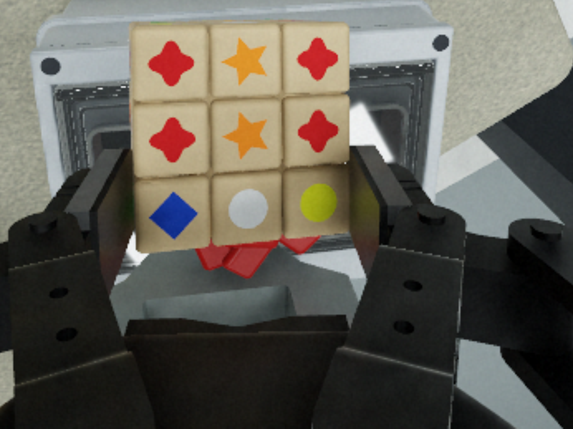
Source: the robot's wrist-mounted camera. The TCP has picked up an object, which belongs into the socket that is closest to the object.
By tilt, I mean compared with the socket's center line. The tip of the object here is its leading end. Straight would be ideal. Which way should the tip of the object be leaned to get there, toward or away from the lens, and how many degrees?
Away from the lens, 18°
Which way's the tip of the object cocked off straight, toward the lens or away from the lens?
Toward
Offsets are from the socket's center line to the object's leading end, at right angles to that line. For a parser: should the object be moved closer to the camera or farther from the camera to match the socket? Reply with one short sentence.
It should be moved farther from the camera.
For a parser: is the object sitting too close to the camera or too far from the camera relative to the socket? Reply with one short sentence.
It is too close to the camera.
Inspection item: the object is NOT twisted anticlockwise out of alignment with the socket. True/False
False
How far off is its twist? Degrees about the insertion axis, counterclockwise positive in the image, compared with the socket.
+5
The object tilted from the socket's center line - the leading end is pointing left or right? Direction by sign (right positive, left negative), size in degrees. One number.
-1
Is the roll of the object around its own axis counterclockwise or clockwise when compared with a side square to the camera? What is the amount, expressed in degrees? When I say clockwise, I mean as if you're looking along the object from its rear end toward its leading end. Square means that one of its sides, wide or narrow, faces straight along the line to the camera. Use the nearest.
Counterclockwise, 10°
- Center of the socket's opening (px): (223, 354)
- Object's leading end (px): (228, 209)
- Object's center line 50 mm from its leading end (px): (226, 34)
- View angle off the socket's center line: 41°
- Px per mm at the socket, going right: 3.0
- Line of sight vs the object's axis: 71°
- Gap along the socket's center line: 6.3 cm
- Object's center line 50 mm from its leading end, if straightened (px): (225, 46)
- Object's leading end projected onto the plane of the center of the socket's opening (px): (232, 371)
